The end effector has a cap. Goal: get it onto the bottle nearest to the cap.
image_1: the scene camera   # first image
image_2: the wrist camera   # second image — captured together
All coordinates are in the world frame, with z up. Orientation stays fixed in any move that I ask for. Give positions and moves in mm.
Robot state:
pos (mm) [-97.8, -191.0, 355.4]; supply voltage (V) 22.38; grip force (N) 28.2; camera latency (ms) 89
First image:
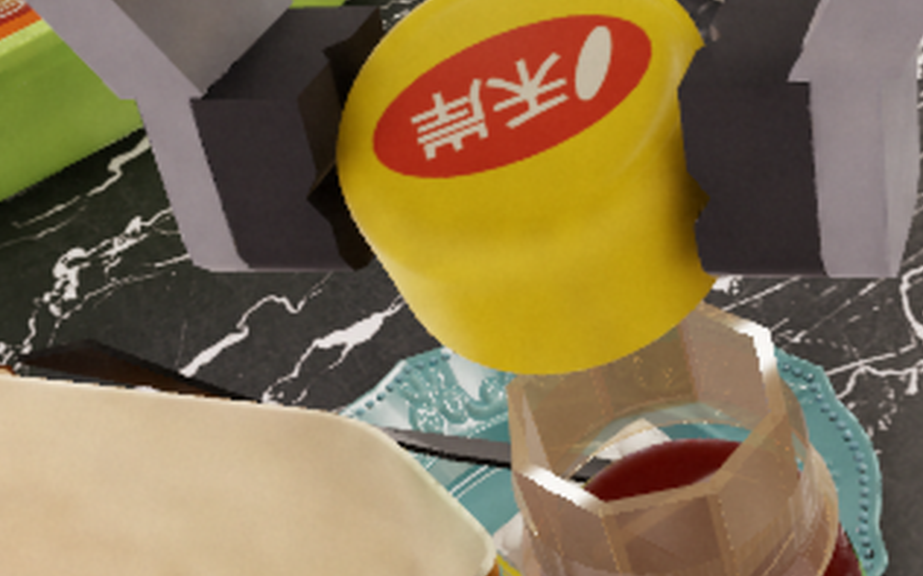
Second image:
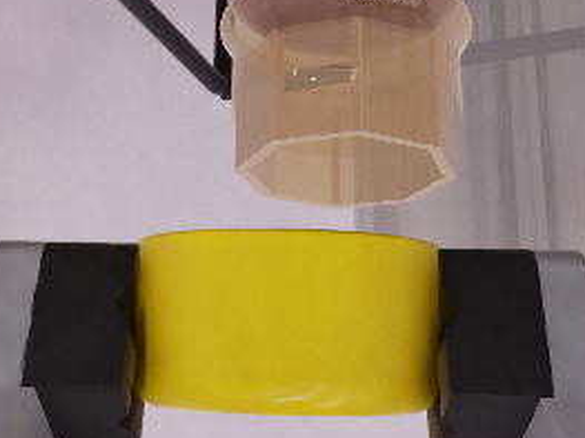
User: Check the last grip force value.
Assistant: 28.2 N
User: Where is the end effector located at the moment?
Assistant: [-97.8, -191.0, 355.4]
